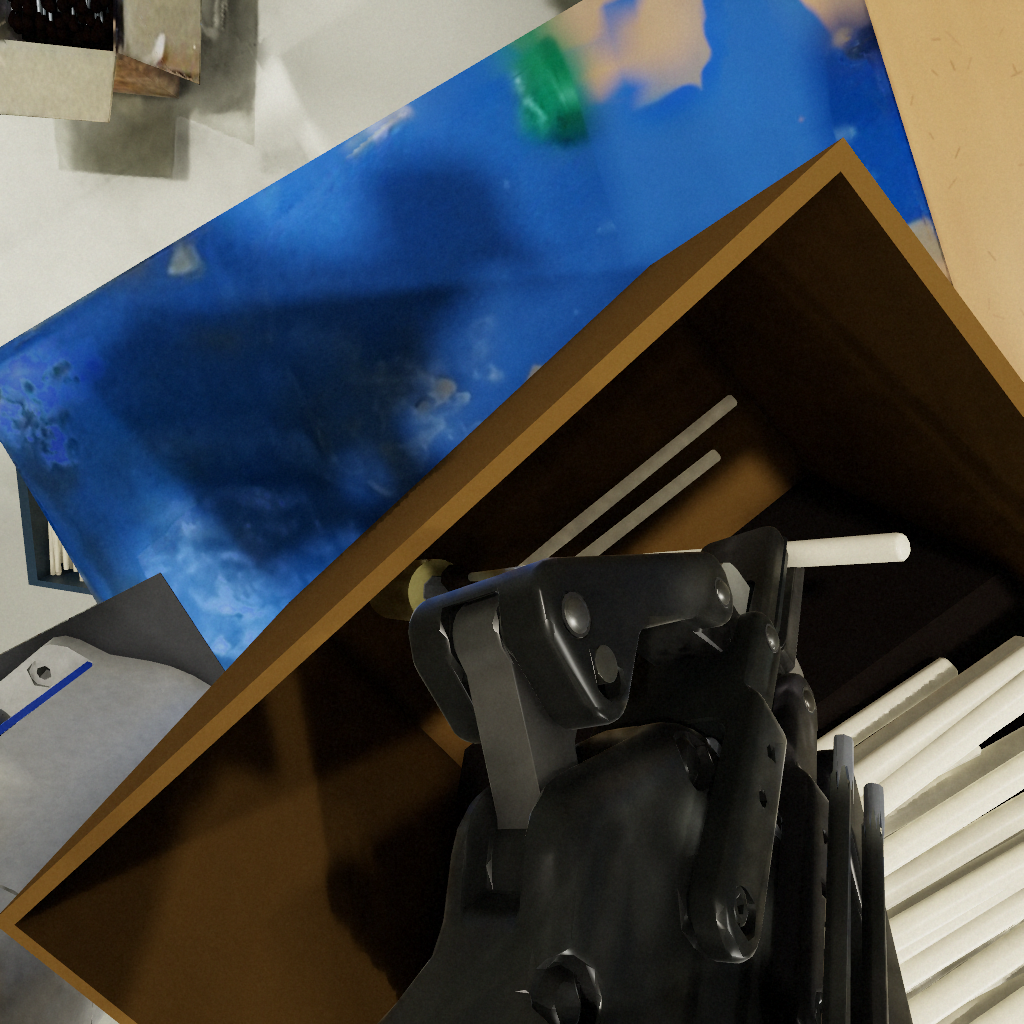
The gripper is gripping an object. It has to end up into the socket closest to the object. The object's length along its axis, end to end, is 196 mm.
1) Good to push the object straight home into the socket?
No. Swing the object's back end 2.1 degrees down in the image and 3.4 degrees closer to the camera, pivoting on its leading end. Move the object 5.7 mm down in the image and 3.7 mm closer to the camera. Then push it straight in.

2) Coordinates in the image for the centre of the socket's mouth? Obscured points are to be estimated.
[437, 591]

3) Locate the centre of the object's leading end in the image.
[447, 578]

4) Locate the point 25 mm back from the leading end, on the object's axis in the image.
[478, 576]

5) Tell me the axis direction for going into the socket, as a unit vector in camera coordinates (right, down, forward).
[-0.53, 0.08, 0.84]

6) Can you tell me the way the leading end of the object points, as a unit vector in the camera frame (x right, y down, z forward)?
[-0.58, 0.11, 0.81]

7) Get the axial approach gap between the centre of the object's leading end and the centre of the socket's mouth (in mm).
2.1

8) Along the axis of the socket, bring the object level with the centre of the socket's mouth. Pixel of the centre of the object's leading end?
[445, 578]

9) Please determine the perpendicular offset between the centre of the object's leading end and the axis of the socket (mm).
6.8
